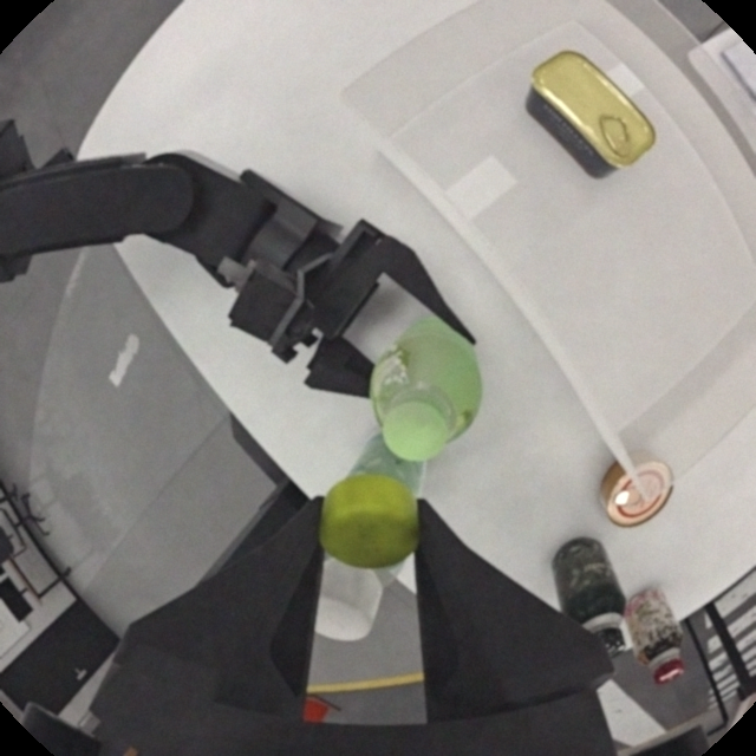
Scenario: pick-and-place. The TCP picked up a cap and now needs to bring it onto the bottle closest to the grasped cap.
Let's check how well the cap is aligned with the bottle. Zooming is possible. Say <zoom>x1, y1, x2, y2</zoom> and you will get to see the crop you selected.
<zoom>250, 380, 510, 640</zoom>
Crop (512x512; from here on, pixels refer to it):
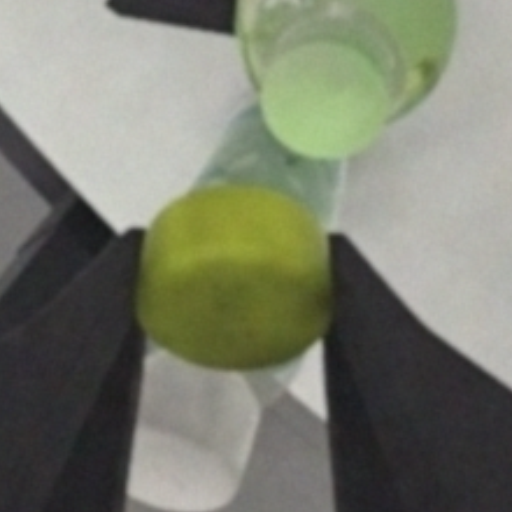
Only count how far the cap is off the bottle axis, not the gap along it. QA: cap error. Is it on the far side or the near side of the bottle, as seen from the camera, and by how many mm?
Far side, 14.3 mm
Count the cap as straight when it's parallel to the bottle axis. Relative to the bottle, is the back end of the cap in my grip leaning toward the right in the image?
Yes
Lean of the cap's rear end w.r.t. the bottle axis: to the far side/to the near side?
far side
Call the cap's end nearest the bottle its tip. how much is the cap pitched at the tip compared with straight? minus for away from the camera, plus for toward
+3°
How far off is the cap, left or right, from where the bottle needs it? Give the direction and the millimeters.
6.2 mm left
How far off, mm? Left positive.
6.2 mm
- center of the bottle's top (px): x=324, y=103
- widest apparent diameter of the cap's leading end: 186 px
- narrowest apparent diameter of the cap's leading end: 129 px
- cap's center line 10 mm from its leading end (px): x=233, y=301
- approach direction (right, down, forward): [0.21, -0.27, 0.94]
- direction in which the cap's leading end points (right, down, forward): [0.02, -0.38, 0.92]
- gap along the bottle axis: 35.8 mm
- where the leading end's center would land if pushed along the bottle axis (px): x=275, y=152
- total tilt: 13 degrees
